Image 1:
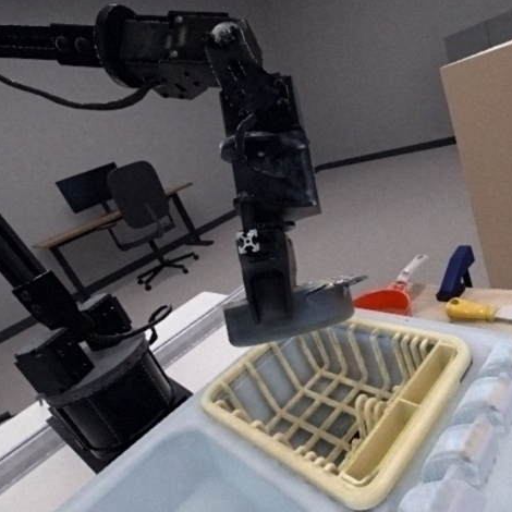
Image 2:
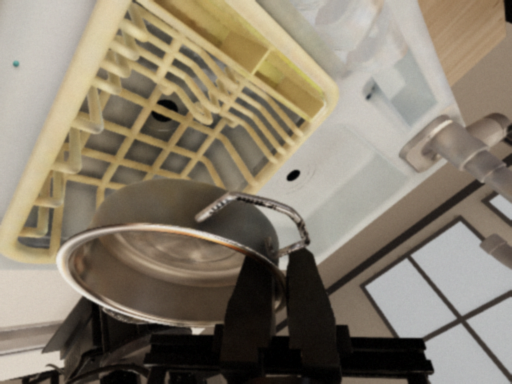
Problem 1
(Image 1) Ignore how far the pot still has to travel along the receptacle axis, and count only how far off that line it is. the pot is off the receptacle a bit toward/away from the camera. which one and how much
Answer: away, 6 mm

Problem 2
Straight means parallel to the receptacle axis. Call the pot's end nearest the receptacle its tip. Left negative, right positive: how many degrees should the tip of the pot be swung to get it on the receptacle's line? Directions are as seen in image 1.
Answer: 12°

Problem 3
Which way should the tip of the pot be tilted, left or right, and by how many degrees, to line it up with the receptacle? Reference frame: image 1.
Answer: Right, 12 degrees

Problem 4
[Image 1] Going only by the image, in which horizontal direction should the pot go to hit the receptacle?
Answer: Rightward

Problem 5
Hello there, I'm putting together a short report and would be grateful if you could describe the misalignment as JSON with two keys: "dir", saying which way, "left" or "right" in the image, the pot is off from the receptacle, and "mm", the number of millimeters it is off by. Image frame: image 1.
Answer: {"dir": "left", "mm": 6}

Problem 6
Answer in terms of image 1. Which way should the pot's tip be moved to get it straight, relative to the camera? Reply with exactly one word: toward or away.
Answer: away
